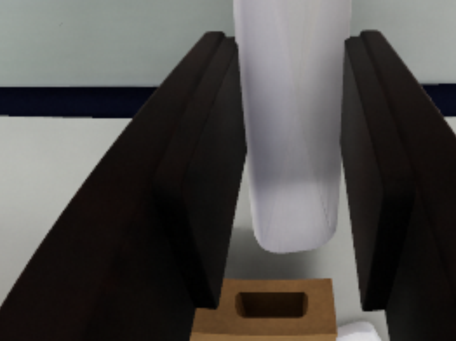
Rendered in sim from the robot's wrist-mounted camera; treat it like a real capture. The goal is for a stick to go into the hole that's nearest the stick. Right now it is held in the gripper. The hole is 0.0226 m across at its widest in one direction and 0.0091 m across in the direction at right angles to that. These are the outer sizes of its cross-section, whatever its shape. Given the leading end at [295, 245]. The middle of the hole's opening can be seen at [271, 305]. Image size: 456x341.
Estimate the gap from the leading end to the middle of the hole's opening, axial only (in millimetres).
29.3 mm

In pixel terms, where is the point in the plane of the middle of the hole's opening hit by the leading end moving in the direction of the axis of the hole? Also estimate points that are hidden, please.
[295, 292]

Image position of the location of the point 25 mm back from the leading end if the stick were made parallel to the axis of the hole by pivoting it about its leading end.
[296, 182]

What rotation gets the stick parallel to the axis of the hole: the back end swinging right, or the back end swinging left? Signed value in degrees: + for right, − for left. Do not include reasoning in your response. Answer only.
0

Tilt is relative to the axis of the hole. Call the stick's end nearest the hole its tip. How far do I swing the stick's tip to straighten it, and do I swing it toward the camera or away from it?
7°, away from the camera

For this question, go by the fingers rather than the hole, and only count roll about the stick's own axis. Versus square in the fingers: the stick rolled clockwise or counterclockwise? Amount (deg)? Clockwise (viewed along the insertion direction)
Counterclockwise, 10°

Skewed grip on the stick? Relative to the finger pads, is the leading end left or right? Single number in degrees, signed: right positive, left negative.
-1

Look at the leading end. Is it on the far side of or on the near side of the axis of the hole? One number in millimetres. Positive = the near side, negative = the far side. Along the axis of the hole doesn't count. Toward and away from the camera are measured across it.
-4.2

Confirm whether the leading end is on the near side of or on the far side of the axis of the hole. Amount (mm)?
Far side, 4.2 mm

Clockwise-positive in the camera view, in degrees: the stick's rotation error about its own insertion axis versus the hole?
-7°

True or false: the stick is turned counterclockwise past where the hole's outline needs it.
True
